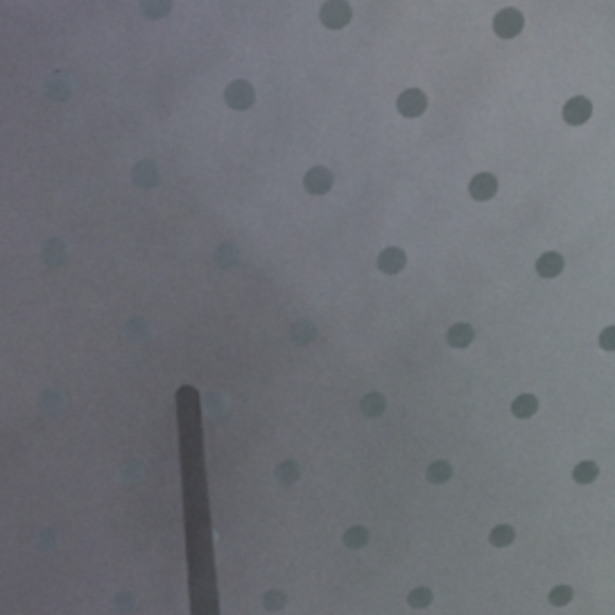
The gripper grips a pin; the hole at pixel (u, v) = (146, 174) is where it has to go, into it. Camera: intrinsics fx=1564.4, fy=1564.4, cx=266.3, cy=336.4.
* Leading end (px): [186, 391]
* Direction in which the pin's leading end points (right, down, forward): [-0.09, -0.45, 0.89]
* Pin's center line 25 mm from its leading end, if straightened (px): [239, 600]
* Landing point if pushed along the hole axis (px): [156, 273]

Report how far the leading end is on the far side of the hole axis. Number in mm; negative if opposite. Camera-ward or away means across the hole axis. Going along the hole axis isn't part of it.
8.6

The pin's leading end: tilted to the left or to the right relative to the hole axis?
Right

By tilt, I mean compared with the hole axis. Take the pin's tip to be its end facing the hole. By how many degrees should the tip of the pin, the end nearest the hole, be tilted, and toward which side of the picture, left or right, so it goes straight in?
5° to the left
